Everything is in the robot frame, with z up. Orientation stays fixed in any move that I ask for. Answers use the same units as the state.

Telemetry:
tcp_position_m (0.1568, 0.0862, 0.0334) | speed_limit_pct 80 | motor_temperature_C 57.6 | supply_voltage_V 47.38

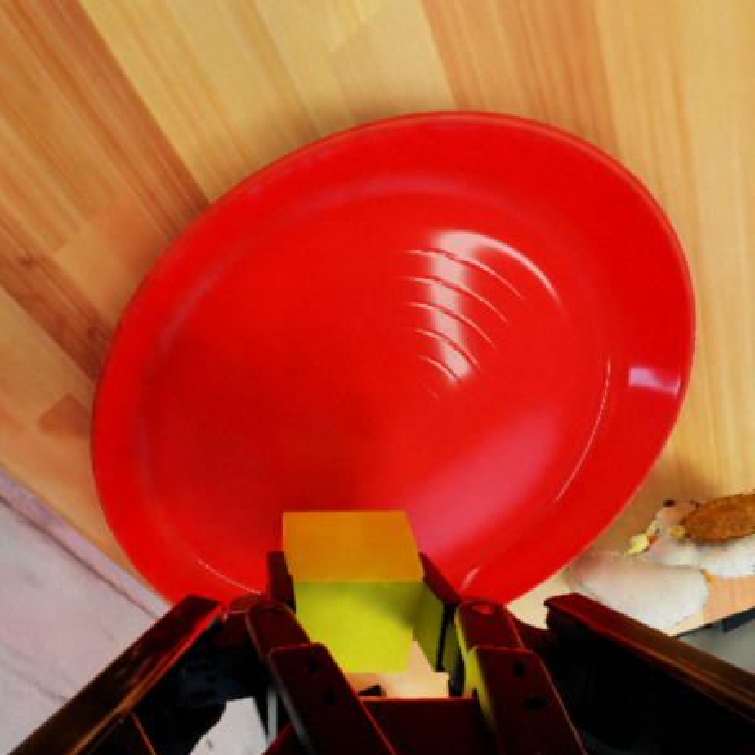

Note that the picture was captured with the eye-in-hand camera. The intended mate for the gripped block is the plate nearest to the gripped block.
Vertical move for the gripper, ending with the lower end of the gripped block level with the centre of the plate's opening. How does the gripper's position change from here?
(0.0000, 0.0000, -0.0068)
